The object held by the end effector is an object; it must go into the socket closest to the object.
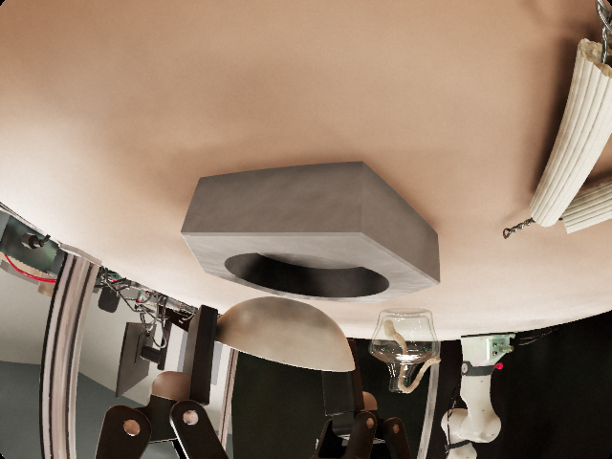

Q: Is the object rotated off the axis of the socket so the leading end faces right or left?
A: Right
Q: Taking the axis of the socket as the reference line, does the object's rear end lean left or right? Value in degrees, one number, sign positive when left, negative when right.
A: 5
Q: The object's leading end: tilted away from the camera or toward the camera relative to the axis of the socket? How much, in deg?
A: Toward, 1 degree
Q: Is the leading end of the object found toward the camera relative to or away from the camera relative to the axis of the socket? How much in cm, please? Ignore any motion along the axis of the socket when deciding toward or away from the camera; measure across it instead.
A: Away, 2.09 cm
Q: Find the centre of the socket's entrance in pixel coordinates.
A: (305, 281)
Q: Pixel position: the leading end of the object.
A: (292, 301)
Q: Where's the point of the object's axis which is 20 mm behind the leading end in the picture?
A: (282, 344)
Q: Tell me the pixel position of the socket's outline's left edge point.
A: (226, 268)
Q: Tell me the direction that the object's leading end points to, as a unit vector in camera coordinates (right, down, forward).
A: [0.21, -0.90, 0.39]
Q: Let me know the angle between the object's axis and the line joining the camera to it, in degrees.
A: 83 degrees
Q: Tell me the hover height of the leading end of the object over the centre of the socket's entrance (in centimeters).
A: 0.56 cm
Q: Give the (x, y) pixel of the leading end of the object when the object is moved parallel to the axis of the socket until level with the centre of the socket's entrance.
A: (293, 289)
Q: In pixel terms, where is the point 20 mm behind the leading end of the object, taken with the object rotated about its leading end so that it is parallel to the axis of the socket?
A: (285, 344)
